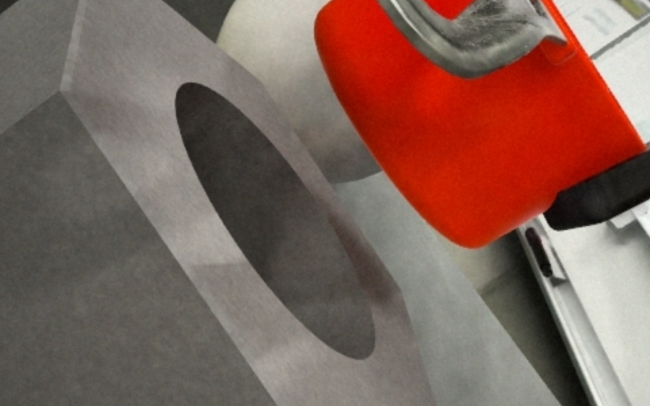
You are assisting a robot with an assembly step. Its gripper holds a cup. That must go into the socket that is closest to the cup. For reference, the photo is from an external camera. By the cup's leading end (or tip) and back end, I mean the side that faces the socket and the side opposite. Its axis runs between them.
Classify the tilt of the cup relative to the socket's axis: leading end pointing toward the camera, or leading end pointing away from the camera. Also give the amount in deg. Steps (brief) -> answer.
If it were straight, the cup would be seen about 82° from end-on
It's seen about 78° from end-on
Its back end leans 82 - 78 = 4° toward the camera, so its leading end points away from the camera
Answer: away, 4°
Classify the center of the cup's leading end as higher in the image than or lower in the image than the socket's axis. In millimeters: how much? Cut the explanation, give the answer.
higher, 1.2 mm
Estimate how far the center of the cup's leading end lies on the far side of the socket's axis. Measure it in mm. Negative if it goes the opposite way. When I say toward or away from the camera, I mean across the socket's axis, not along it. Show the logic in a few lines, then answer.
Leading end at (394,135), socket at (282,218)
Gap along the axis ≈ 21.0 mm
Pushed straight in, it lands at (299,198)
Its miss has a component of 25.7 px away from the camera
Scale that way ≈ 1.47 px/mm
Offset = 25.7 / 1.47 = 17.5 mm
Answer: +17.5
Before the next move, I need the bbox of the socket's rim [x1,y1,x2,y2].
[175, 82, 375, 359]
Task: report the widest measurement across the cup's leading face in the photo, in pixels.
280 px
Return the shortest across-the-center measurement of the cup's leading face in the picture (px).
58 px
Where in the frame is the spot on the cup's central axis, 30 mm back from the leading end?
(536,37)
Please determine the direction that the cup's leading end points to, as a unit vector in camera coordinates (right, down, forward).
[-0.81, 0.53, 0.27]
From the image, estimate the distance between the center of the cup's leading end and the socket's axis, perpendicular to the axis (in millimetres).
17.5 mm
